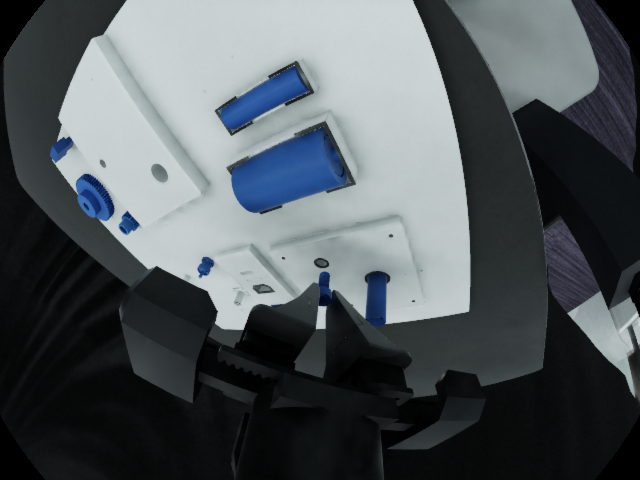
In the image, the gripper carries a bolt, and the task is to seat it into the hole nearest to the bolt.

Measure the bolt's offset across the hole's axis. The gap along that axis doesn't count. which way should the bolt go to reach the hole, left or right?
left
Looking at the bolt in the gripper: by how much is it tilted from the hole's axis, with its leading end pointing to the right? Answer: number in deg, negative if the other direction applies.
-3
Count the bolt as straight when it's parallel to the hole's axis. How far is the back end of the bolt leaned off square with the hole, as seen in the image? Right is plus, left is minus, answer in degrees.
3°
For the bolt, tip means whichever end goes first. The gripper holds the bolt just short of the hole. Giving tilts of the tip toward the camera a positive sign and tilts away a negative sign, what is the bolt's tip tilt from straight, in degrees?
-17°
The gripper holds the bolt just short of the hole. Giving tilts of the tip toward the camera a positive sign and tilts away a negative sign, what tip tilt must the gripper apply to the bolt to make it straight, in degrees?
+17°
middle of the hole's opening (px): (321, 263)
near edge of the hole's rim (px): (322, 260)
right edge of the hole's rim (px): (326, 264)
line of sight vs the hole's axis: 52 degrees
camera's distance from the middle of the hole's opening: 20.5 cm
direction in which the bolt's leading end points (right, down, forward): [0.08, -0.49, 0.87]
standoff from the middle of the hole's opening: 11.0 mm
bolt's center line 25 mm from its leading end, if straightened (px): (319, 302)
